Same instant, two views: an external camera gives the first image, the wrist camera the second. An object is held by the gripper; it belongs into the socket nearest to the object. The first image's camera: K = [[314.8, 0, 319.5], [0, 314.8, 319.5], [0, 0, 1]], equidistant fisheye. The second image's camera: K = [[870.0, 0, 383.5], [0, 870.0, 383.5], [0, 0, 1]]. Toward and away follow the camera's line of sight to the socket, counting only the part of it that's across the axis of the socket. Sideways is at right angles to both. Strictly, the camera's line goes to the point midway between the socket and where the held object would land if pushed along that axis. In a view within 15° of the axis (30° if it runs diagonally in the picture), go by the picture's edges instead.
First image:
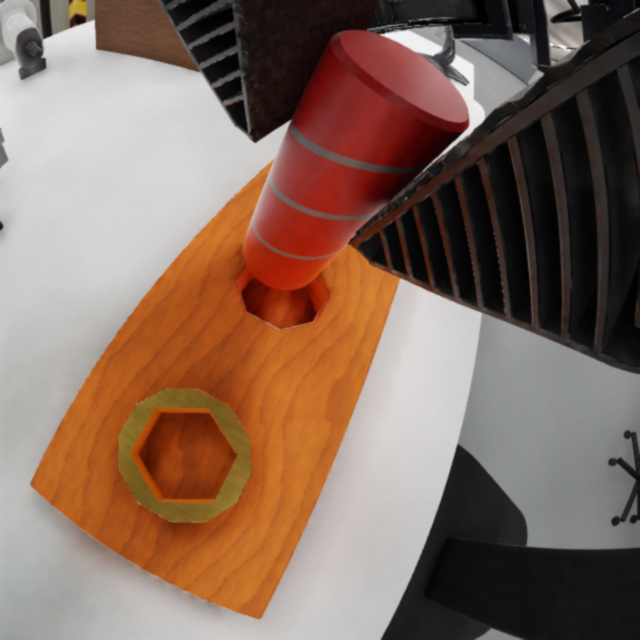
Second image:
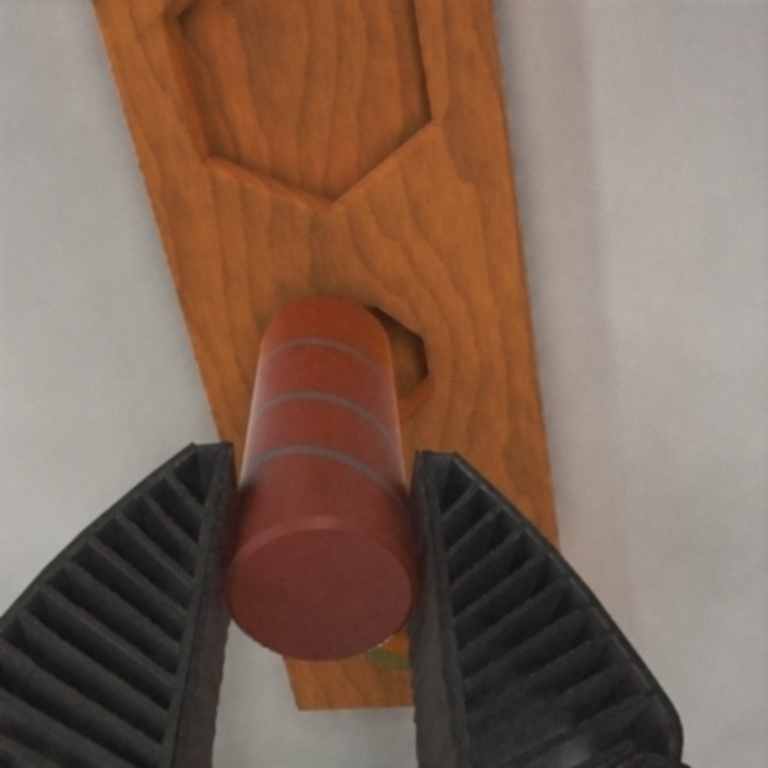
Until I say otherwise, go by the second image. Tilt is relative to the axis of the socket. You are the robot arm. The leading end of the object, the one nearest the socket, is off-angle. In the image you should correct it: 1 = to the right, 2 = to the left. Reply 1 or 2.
1

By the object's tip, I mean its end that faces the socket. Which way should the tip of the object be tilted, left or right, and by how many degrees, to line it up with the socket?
Right, 12 degrees

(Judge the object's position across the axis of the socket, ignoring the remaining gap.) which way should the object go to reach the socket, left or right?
right

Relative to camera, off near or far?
Near

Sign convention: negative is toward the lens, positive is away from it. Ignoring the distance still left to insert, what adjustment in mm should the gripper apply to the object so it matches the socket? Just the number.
2.9
